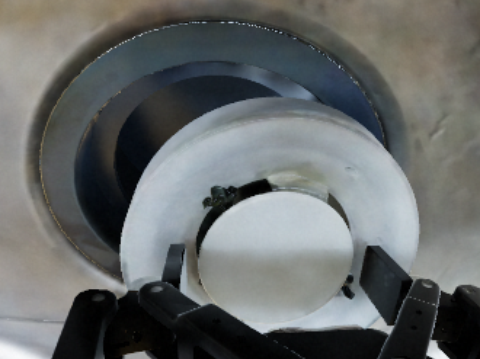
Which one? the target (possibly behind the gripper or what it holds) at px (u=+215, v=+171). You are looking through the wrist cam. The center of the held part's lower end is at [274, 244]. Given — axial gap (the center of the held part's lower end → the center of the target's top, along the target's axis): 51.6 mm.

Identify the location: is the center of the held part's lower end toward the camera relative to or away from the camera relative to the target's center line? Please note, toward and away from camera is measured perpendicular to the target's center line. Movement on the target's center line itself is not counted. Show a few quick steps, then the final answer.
Leading end at [274, 244], target at [215, 171]
Gap along the axis ≈ 51.6 mm
Pushed straight on, it lands at [261, 180]
Its miss has a component of 15.3 px away from the camera
Scale that way ≈ 1.35 px/mm
Offset = 15.3 / 1.35 = 11.3 mm
Answer: Away
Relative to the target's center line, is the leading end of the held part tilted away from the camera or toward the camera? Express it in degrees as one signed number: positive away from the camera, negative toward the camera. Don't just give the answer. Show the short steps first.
If it were straight, the held part would be seen about 49° from end-on
It's seen about 34° from end-on
Its back end leans 49 - 34 = 15° toward the camera, so its leading end points away from the camera
Answer: +15
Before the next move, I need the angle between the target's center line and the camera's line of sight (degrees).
36 deg
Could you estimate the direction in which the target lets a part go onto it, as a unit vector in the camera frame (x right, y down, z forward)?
[0.02, -0.72, 0.70]
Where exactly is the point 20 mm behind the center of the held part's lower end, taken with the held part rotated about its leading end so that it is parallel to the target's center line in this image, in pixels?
[280, 276]
